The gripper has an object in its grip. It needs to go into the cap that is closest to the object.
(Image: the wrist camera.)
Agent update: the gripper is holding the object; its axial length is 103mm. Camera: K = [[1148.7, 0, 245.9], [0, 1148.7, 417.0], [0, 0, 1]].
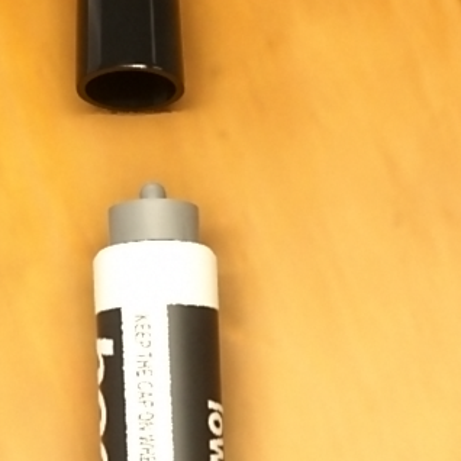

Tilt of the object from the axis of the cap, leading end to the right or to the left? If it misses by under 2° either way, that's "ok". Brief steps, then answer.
Leading end at (152, 181)
30 mm back along its center line: (160, 384)
If it were straight, that would be at (158, 383)
The difference has a component of 2.2 px to the right
At about 6.95 px/mm, that's 2.2 / 6.95 = 0.3 mm
Its back end leans asin(0.3 / 30) = 1° that way, so its leading end points to the left
Final answer: ok

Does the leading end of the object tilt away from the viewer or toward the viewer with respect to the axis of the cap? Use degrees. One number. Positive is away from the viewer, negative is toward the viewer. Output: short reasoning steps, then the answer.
Leading end at (152, 181)
30 mm back along its center line: (160, 384)
If it were straight, that would be at (158, 383)
The difference has a component of 1.8 px away from the viewer
At about 1.08 px/mm, that's 1.8 / 1.08 = 1.7 mm
Its back end leans asin(1.7 / 30) = 3° that way, so its leading end points toward the viewer
Final answer: -3

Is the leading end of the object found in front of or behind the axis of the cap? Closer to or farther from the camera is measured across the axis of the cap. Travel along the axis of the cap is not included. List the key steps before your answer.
Leading end at (152, 181), cap at (131, 89)
Gap along the axis ≈ 17.3 mm
Pushed straight in, it lands at (148, 69)
Its miss has a component of 20.4 px toward the viewer
Scale that way ≈ 2.75 px/mm
Offset = 20.4 / 2.75 = 7.4 mm
Final answer: In front
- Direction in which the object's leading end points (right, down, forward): [-0.05, -1.00, 0.07]
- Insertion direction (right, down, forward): [-0.04, -0.99, 0.12]
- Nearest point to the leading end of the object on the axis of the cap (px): (134, 197)
